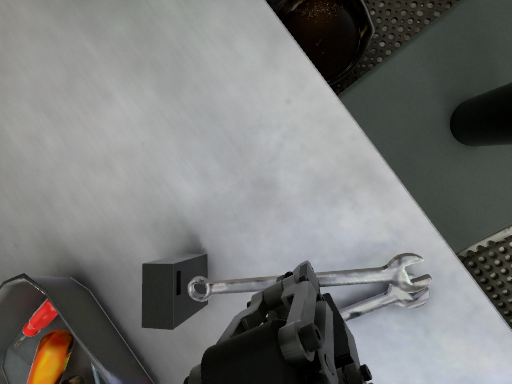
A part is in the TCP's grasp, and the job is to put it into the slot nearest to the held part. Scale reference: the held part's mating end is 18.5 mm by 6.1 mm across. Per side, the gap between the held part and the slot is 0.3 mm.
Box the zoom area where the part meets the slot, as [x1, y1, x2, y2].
[140, 230, 280, 370]
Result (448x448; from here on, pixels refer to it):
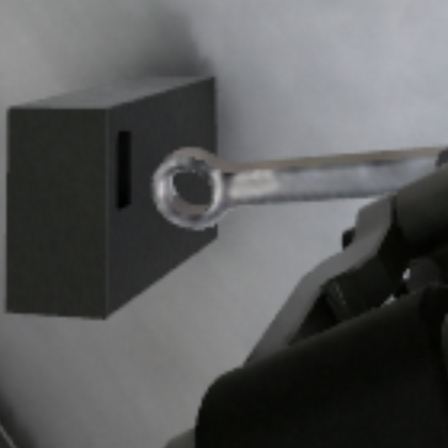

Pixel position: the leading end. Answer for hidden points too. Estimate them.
(156, 190)

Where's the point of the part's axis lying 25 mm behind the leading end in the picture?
(255, 183)

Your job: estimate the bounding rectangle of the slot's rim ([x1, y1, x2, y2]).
[116, 127, 130, 211]

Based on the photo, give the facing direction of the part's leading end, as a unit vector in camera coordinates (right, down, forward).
[-0.97, 0.14, 0.21]

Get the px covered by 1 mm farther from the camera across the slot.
2.0

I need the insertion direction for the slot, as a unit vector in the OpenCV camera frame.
[-0.97, 0.06, 0.24]

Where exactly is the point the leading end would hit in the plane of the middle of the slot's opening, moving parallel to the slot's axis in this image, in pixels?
(101, 189)

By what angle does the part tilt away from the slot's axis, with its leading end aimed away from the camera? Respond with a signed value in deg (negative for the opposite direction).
0

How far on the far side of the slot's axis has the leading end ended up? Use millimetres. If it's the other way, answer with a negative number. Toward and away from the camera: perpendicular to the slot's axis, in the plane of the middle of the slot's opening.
-9.5

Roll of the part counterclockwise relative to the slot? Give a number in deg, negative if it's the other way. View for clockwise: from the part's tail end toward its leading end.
+18

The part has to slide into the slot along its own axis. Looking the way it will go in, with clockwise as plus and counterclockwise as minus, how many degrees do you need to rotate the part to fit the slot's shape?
+18°

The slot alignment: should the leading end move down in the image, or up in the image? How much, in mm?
4.8 mm up

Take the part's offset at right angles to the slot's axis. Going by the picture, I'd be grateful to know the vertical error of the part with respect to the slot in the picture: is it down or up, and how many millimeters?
Down, 4.8 mm

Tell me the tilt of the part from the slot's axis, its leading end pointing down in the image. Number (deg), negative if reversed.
+5

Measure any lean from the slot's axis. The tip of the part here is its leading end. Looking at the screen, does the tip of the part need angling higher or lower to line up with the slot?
Higher

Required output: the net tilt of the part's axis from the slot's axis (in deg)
5
